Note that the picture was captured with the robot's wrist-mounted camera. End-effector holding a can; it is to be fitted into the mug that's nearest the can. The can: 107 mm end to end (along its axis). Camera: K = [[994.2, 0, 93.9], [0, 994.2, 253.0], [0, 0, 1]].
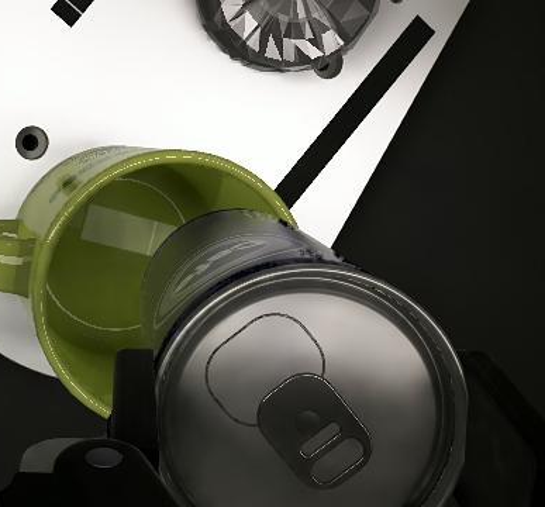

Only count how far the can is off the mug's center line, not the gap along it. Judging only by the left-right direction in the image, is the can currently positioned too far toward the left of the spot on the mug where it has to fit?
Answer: No
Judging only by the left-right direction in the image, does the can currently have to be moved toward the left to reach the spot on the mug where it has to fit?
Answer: Yes
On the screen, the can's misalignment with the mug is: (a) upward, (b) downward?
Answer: (a) upward
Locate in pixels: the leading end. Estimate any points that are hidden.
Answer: (234, 302)
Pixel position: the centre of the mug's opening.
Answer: (176, 294)
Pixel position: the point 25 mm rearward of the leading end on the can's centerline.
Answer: (246, 321)
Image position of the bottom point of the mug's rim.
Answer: (174, 423)
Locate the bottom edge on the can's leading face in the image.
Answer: (233, 395)
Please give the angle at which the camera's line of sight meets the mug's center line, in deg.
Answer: 18°
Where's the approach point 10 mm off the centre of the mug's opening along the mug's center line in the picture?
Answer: (185, 300)
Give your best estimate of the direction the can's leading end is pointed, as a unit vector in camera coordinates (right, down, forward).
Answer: [0.03, -0.13, 0.99]
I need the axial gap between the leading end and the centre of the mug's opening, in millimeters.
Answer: 34.9 mm
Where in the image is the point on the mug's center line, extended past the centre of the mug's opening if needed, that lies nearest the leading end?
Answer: (209, 317)
